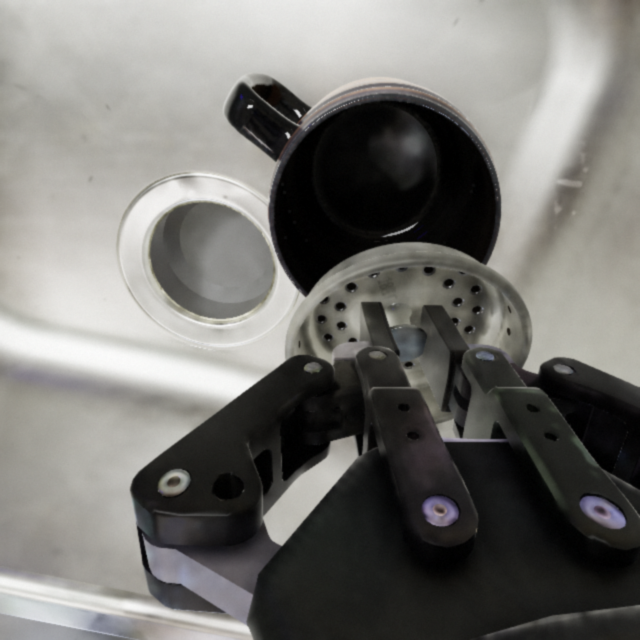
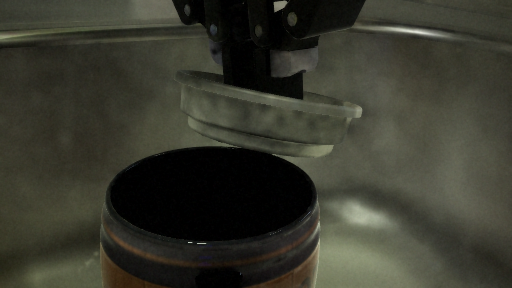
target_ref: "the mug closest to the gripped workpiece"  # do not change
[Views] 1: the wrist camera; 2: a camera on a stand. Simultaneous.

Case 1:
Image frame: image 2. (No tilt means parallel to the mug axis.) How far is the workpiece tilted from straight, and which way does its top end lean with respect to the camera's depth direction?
12 degrees, top end away from the camera

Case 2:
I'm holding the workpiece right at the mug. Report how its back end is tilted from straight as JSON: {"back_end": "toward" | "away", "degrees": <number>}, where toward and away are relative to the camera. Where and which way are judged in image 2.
{"back_end": "away", "degrees": 12}

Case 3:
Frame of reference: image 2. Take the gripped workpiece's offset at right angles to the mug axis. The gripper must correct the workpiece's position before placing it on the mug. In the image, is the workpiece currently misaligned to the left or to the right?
To the right

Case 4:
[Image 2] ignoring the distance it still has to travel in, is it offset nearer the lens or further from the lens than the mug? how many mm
further from the lens, 25.6 mm

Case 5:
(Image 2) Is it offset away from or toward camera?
Away

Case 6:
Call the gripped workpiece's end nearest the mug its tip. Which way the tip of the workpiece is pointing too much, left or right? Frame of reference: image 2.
It points too much to the left.

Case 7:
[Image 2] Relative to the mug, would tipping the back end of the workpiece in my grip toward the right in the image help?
No

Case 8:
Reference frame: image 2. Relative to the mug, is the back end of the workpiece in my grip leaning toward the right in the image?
Yes
